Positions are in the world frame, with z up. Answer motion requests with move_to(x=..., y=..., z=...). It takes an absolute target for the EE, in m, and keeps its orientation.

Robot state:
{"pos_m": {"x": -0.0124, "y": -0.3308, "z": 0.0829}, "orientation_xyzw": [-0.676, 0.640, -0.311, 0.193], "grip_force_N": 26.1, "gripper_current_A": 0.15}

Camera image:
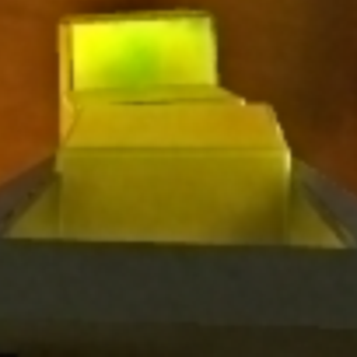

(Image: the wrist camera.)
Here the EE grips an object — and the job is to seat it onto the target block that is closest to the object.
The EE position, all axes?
{"x": -0.0124, "y": -0.3308, "z": 0.0829}
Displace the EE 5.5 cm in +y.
move_to(x=-0.0124, y=-0.2758, z=0.0829)
